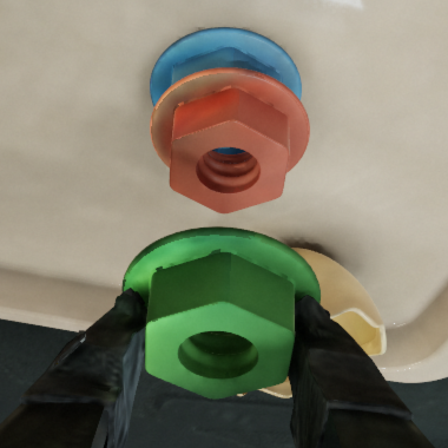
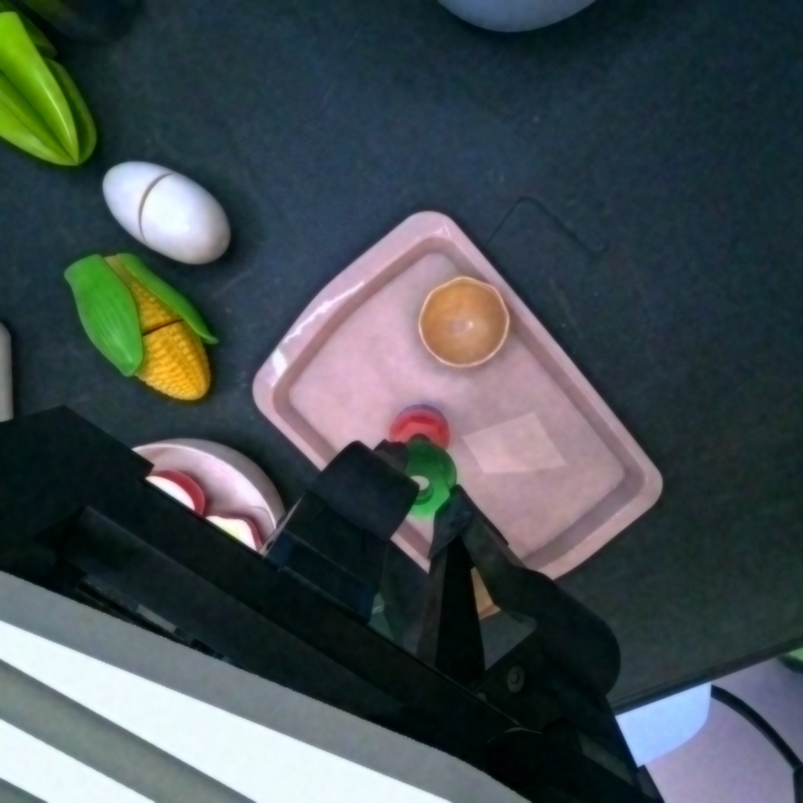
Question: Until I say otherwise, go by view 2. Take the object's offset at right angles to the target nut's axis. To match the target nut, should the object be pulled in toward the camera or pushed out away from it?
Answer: Pulled in

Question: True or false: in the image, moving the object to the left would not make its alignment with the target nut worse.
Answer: False

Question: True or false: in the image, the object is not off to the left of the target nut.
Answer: False
